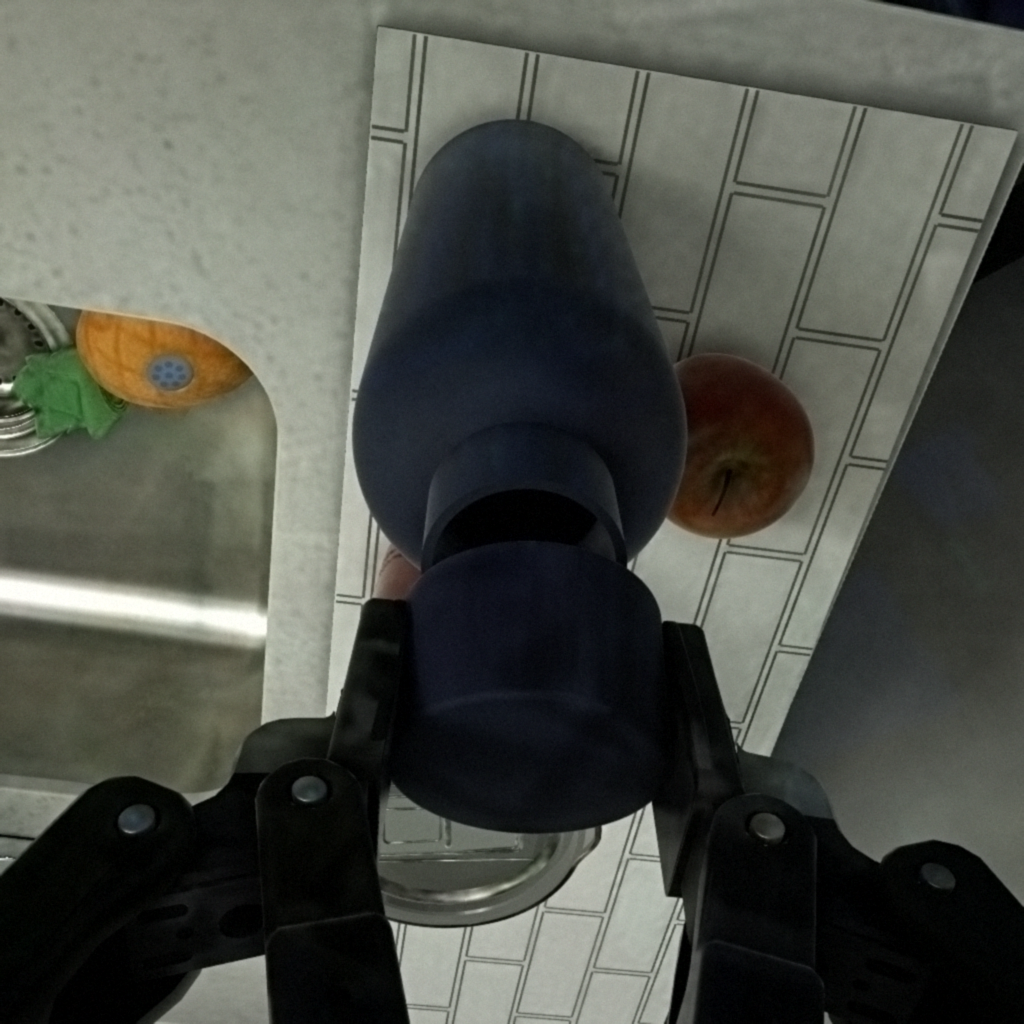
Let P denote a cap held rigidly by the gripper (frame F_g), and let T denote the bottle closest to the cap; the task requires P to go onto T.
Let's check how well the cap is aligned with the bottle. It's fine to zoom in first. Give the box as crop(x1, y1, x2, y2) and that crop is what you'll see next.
crop(310, 430, 740, 860)
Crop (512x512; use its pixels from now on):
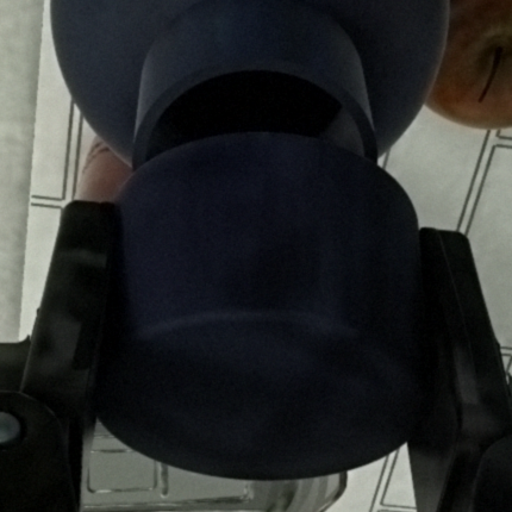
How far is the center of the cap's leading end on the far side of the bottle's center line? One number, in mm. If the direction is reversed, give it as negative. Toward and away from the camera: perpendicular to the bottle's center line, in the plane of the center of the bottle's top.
0.5
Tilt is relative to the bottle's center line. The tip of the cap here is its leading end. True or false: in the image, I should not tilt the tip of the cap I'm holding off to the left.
False
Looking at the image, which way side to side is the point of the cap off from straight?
Right
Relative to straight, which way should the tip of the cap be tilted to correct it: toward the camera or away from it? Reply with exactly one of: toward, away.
away
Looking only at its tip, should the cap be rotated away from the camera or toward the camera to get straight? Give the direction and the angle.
Away from the camera, 16°
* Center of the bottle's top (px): [254, 164]
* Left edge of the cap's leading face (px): [110, 226]
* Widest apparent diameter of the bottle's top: 246 px
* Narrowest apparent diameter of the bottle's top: 201 px
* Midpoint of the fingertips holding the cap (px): [260, 261]
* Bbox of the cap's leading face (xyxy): [110, 127, 417, 310]
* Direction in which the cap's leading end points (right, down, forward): [0.04, -0.74, 0.67]
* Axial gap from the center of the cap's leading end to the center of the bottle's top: 14.6 mm
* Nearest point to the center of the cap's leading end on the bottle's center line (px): [257, 225]
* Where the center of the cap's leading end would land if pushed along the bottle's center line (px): [260, 166]
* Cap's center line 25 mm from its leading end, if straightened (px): [269, 356]
